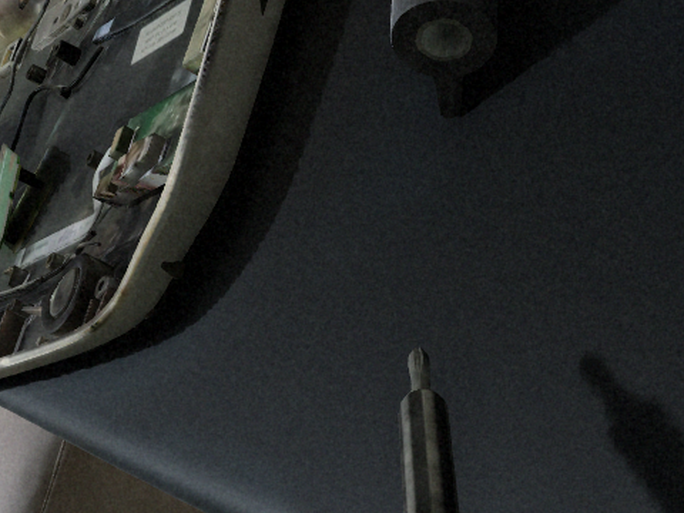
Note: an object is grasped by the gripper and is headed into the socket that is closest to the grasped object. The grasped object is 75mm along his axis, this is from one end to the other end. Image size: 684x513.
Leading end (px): (417, 350)
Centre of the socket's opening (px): (443, 40)
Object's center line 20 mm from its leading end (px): (424, 431)
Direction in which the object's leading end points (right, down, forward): [-0.08, -0.57, 0.82]
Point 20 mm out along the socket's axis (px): (442, 125)
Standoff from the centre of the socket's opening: 65.1 mm
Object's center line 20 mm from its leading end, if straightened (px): (414, 468)
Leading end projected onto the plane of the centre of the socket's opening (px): (426, 39)

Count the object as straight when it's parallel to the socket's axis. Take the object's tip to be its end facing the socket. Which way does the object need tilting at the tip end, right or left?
Right

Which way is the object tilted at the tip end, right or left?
Left

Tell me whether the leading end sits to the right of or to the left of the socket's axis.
Left

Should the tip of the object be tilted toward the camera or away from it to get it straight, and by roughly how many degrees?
Toward the camera, 24°

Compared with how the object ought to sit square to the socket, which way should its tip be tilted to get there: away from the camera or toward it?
Toward it
